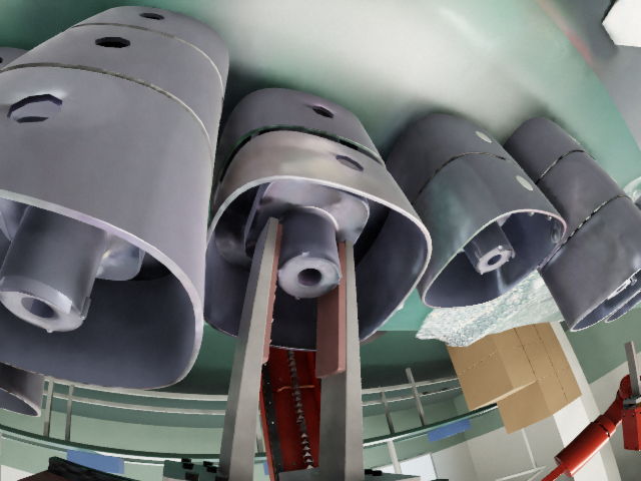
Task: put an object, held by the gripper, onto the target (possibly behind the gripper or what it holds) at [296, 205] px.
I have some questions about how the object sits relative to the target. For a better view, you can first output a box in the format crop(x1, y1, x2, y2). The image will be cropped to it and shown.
crop(150, 60, 490, 400)
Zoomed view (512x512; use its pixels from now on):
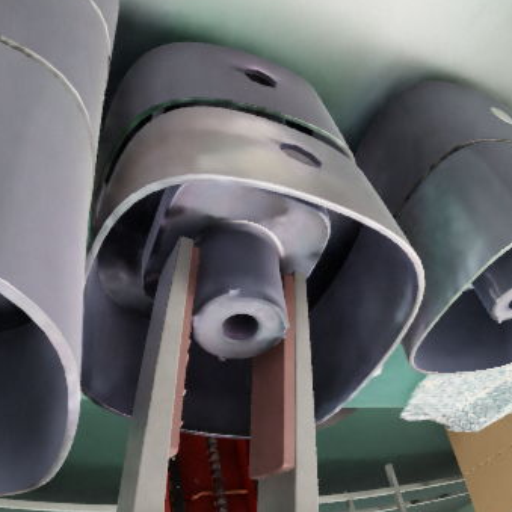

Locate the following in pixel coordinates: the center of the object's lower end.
(229, 241)

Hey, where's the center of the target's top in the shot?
(221, 218)

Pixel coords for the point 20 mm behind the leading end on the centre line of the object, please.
(234, 282)

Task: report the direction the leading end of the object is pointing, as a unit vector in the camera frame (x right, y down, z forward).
[-0.11, -0.61, 0.78]

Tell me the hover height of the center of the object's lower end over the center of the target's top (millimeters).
10.1

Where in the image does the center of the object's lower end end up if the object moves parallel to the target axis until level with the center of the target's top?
(224, 219)

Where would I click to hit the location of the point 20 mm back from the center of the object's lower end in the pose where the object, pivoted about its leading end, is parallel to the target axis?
(239, 291)

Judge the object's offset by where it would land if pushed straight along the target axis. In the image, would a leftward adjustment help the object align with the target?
Yes

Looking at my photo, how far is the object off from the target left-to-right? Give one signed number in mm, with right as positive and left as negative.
+1.2 mm

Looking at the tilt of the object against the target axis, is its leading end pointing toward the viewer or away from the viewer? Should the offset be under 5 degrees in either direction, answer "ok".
away

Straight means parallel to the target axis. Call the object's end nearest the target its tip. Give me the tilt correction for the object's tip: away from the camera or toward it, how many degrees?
Toward the camera, 12°

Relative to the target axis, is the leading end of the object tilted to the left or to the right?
right

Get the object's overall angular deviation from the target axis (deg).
12
